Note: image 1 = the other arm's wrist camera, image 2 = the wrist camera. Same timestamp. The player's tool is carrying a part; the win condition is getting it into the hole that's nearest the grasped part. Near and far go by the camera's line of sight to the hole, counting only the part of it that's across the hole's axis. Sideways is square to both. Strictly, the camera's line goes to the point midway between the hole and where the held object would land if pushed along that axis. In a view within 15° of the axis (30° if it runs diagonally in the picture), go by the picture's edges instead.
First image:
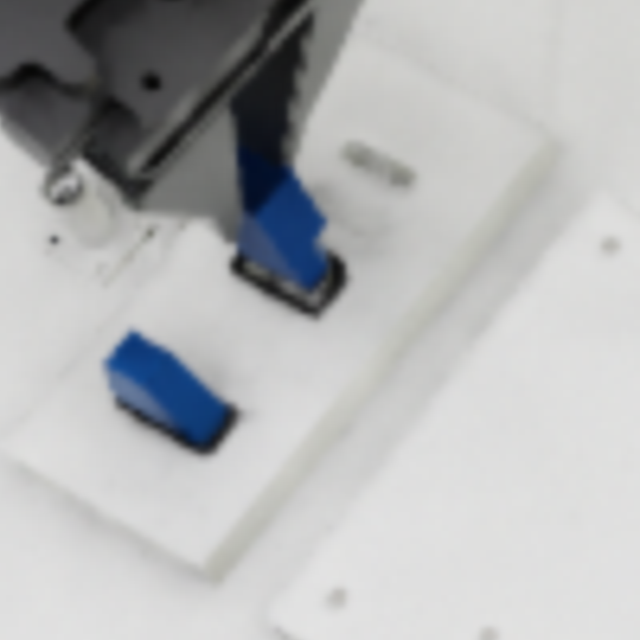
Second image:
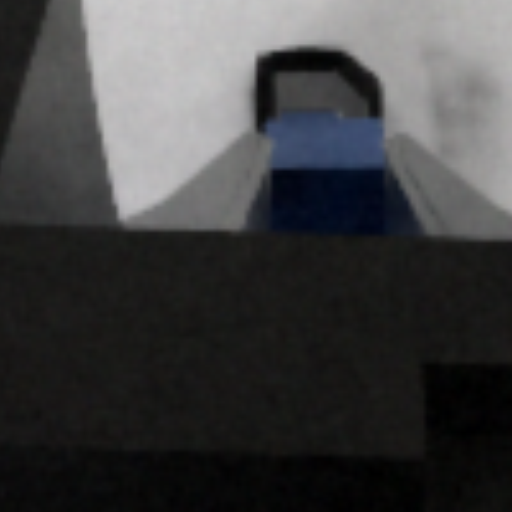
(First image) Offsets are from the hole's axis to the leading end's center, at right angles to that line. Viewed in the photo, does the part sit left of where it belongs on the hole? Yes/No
No

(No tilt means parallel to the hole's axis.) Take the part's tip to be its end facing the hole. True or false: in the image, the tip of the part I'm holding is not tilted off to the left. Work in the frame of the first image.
True

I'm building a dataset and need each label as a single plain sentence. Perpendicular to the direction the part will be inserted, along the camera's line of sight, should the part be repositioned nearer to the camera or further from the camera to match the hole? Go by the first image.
It should be repositioned further from the camera.

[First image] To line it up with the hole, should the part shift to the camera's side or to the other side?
the other side

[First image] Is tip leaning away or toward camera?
toward

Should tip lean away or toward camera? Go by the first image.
away

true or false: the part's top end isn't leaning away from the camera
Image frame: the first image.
false
